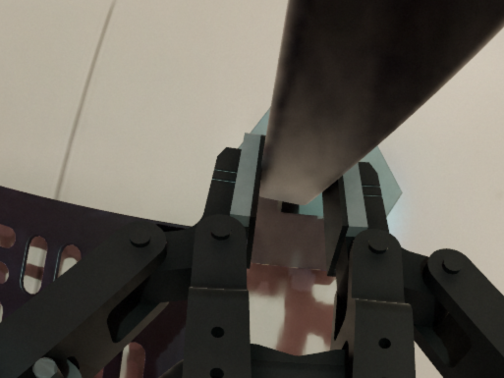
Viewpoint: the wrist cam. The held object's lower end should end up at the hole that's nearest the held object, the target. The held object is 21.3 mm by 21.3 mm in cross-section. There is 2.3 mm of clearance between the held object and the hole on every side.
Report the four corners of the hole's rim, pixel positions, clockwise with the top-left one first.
[282, 156], [339, 161], [335, 217], [276, 211]
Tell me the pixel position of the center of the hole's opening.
[308, 186]
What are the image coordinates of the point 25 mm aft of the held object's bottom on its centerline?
[292, 165]
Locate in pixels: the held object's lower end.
[287, 176]
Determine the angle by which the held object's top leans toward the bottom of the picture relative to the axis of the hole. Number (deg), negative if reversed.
2
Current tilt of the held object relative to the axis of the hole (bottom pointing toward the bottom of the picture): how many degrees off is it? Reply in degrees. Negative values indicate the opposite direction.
-2
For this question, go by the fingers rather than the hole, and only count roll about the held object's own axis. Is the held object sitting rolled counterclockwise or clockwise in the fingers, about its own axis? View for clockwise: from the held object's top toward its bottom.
clockwise
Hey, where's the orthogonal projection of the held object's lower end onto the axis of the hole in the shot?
[309, 176]
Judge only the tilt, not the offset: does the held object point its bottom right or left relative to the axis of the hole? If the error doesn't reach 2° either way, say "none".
left
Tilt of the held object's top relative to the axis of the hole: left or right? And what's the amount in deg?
6° right
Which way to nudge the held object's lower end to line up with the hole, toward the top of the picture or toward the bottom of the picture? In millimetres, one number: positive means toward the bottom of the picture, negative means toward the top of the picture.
0
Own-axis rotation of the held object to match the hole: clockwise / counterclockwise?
counterclockwise
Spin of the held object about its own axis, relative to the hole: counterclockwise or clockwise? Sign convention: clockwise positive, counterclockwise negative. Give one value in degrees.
5
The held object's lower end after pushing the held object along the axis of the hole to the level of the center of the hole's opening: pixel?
[288, 185]
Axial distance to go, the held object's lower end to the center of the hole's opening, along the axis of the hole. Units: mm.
Unclear when looking along the axis: probably 16 to 39 mm. A side view would settle it.
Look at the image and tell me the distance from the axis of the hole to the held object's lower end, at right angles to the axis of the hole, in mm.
9
